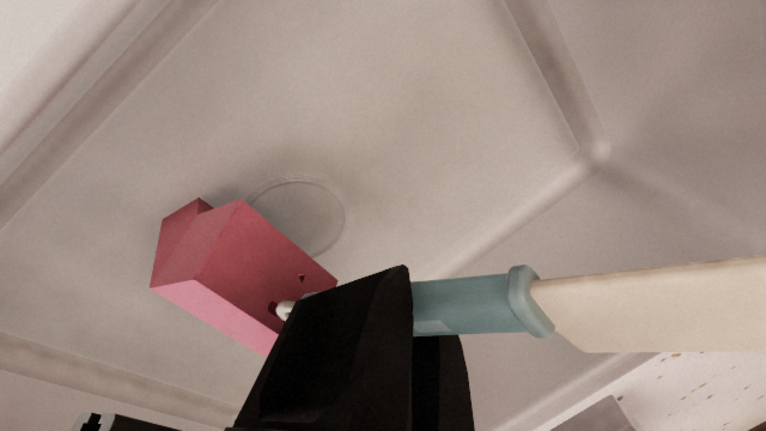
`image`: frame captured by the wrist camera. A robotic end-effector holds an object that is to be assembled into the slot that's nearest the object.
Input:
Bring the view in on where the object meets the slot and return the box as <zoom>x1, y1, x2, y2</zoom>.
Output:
<zoom>230, 250, 350, 370</zoom>
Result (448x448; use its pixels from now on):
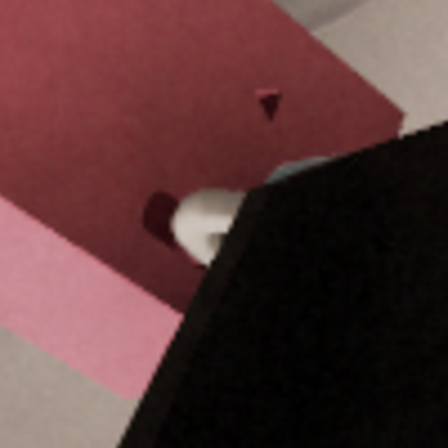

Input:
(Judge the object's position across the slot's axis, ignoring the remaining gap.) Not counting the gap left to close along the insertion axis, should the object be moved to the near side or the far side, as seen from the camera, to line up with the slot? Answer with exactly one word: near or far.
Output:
far

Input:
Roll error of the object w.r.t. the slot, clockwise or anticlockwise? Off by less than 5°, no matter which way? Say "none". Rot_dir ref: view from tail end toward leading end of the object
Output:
none

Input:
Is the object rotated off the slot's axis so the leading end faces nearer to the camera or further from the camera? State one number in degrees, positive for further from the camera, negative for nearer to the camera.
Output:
1

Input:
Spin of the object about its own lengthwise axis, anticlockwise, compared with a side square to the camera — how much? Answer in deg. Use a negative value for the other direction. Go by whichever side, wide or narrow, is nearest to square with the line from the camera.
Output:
-31
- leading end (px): (202, 247)
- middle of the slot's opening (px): (207, 247)
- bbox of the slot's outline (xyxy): [142, 191, 269, 300]
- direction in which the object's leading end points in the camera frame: [-0.78, 0.18, 0.60]
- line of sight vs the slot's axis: 39°
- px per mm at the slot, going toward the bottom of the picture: 13.2
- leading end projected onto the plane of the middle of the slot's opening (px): (166, 250)
